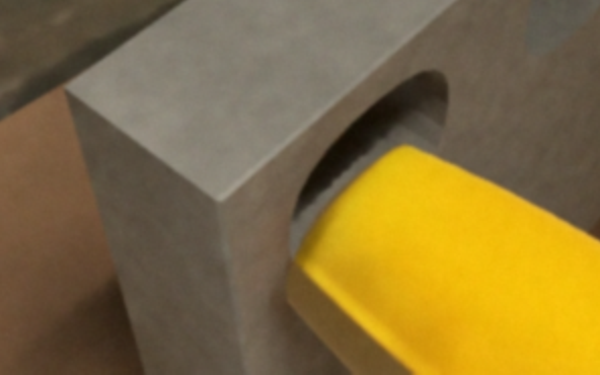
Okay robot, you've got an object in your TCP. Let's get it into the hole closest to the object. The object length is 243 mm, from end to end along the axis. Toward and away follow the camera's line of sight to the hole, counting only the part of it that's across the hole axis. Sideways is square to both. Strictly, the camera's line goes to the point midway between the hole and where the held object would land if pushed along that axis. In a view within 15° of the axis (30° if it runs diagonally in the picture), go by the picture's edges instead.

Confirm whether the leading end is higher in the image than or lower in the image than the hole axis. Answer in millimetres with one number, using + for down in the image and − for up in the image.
7.3
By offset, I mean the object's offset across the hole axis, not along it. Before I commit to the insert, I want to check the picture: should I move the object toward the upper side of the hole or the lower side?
Move it toward the upper side in the picture.
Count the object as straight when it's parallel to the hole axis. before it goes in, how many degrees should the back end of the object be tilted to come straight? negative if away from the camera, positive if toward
+5°
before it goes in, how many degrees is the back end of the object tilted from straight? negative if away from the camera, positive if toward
-5°
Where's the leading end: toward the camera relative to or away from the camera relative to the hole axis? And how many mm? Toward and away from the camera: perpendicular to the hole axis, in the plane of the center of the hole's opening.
toward, 8.2 mm
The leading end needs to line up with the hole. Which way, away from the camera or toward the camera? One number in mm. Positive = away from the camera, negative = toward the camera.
8.2
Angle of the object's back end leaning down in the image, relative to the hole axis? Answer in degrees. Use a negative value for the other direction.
1
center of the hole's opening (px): (373, 169)
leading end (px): (335, 212)
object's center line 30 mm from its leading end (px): (527, 350)
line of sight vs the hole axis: 66 degrees
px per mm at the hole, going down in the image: 7.5
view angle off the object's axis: 70 degrees
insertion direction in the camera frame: [-0.79, -0.44, 0.43]
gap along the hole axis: 2.6 mm
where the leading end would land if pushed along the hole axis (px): (320, 201)
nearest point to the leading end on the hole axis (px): (388, 179)
